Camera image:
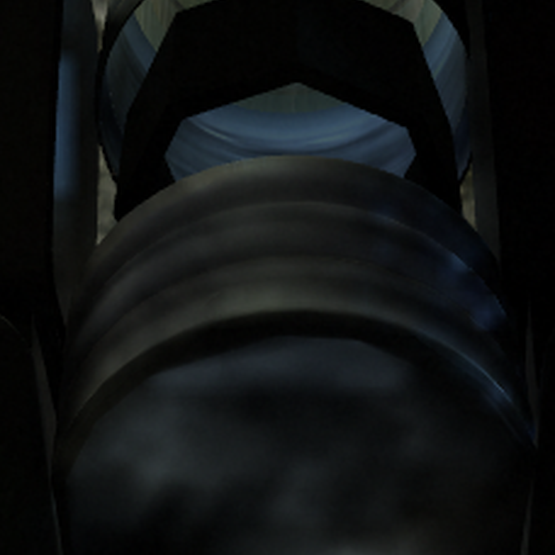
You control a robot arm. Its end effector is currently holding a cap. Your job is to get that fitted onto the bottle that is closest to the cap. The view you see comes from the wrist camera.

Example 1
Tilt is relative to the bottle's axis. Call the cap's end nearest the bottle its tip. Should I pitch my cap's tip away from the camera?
Yes.
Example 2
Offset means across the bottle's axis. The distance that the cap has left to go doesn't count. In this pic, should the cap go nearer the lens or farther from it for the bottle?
Nearer
